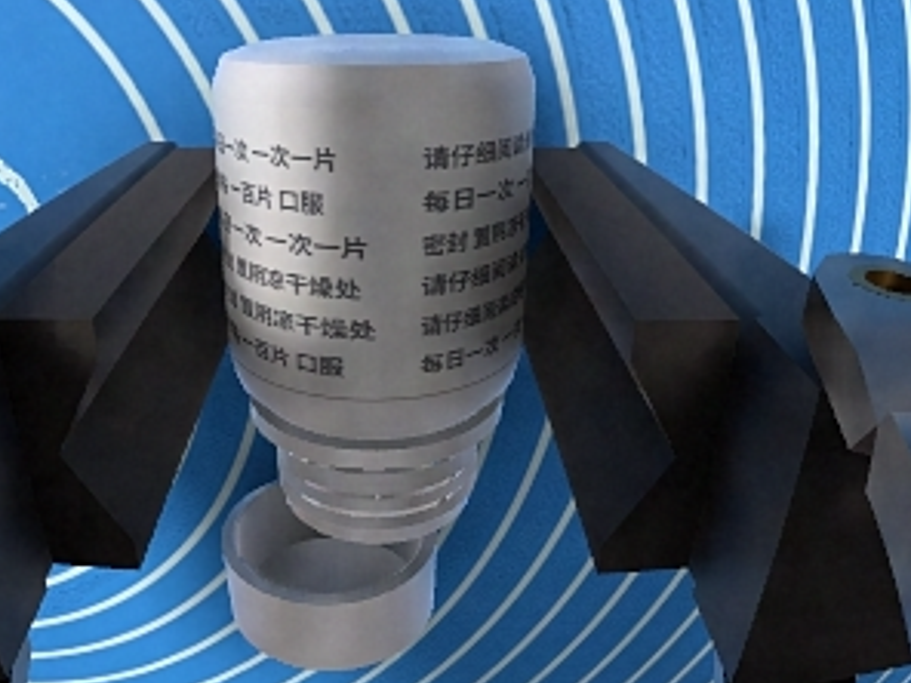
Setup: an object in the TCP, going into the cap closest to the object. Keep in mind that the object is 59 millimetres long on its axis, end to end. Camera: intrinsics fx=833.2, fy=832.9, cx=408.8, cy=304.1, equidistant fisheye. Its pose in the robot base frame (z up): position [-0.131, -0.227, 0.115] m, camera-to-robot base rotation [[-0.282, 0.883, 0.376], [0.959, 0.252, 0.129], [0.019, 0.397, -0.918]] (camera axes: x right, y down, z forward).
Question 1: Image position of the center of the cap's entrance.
(328, 528)

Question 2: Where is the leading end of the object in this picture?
(377, 488)

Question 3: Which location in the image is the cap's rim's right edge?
(422, 525)

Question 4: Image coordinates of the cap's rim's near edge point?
(328, 592)

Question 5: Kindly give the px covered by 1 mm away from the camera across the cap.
4.2

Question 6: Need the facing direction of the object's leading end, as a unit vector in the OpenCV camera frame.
[-0.01, 0.93, 0.38]

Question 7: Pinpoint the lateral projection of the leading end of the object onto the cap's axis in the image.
(325, 473)

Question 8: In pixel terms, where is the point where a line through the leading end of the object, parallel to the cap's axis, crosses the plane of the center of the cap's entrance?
(378, 544)

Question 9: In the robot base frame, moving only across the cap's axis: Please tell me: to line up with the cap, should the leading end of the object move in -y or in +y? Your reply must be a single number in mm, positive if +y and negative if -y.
-7

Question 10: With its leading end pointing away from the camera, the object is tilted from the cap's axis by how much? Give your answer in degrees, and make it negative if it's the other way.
-1

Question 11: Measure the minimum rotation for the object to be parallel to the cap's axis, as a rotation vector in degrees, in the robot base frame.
[0, 1, 0]

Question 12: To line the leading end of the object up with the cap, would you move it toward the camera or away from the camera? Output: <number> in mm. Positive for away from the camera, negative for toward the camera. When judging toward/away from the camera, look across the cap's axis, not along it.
4

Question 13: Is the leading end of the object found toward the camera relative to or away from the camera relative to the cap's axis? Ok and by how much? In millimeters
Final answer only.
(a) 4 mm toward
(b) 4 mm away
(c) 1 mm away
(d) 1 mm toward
a

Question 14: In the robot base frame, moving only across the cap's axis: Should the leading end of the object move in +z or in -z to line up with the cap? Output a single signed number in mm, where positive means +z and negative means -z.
-4

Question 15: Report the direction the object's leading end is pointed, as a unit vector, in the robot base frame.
[0.96, 0.28, 0.02]
